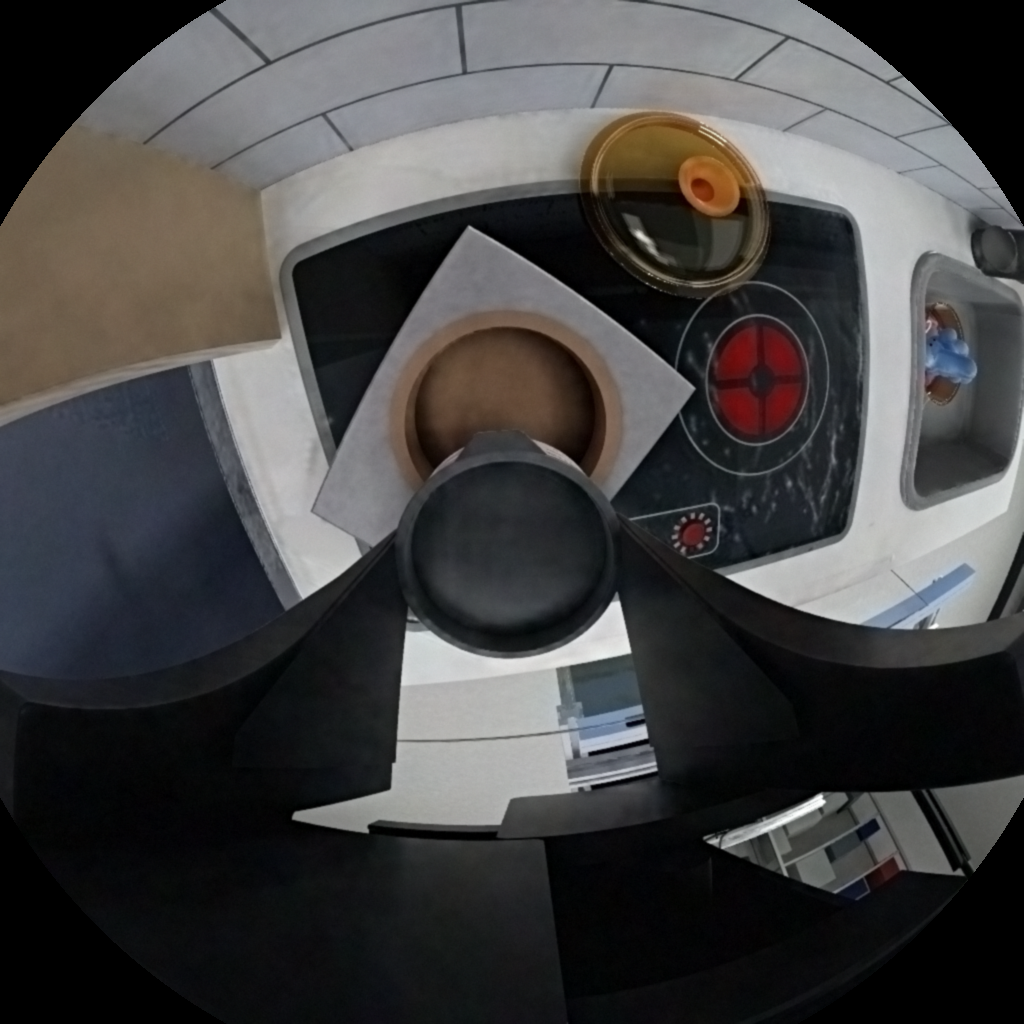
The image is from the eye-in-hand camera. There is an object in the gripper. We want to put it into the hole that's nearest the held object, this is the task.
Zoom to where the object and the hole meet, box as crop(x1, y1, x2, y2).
crop(170, 140, 750, 720)
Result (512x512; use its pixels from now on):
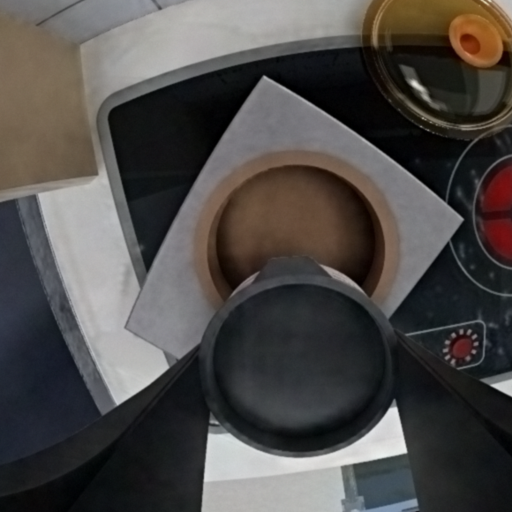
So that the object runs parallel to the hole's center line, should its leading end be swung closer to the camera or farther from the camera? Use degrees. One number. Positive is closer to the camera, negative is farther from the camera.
7
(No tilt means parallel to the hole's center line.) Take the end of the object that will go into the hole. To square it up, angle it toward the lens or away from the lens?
Toward the lens
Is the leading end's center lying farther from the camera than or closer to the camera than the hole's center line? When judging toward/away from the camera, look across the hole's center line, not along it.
Farther
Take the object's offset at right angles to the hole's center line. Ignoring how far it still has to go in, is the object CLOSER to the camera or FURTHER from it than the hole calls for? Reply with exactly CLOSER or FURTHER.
FURTHER
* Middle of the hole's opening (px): (296, 255)
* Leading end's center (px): (298, 345)
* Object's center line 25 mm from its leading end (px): (299, 372)
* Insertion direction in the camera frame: [-0.03, -0.43, 0.90]
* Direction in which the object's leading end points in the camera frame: [-0.02, -0.32, 0.95]
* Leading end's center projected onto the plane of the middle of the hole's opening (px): (298, 335)
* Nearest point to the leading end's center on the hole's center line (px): (296, 261)
